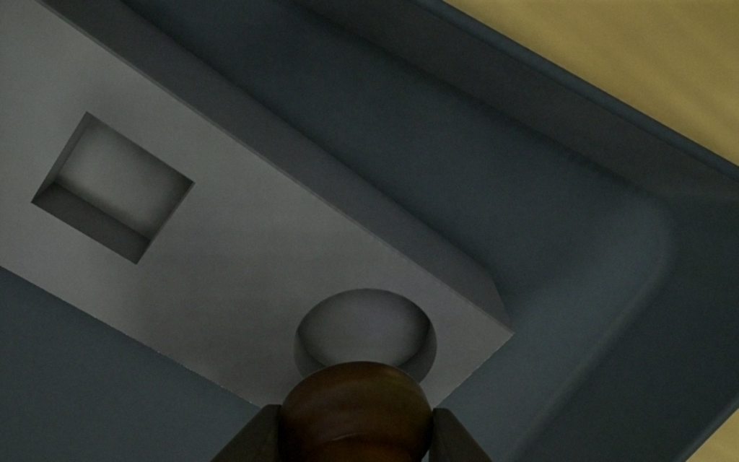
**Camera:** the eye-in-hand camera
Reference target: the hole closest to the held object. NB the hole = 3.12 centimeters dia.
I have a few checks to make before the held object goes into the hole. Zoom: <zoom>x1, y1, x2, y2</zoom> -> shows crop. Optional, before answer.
<zoom>220, 152, 530, 462</zoom>
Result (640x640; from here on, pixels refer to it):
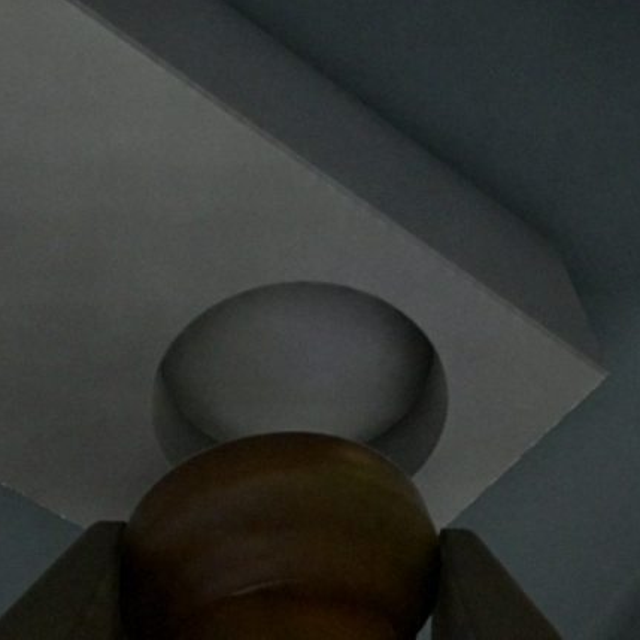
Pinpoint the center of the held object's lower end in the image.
(275, 537)
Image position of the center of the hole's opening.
(300, 407)
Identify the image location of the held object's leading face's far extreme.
(279, 634)
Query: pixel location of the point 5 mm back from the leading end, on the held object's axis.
(281, 582)
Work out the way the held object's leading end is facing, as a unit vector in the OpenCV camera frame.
[-0.12, -0.55, 0.83]
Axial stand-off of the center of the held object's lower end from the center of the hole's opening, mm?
19 mm
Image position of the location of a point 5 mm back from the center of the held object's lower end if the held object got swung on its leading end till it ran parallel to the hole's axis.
(276, 578)
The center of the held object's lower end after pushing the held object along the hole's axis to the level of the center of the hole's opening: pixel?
(272, 409)
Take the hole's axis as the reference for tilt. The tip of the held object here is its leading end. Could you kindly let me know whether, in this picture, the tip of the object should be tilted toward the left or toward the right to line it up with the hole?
The tip should be tilted toward the right.
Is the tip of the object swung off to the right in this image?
No.
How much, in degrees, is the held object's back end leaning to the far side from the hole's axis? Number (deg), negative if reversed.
7
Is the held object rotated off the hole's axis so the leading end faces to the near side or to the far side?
near side
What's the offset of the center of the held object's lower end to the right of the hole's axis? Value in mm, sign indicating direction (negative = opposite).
-3
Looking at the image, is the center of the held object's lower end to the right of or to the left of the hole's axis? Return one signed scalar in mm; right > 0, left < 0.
-3
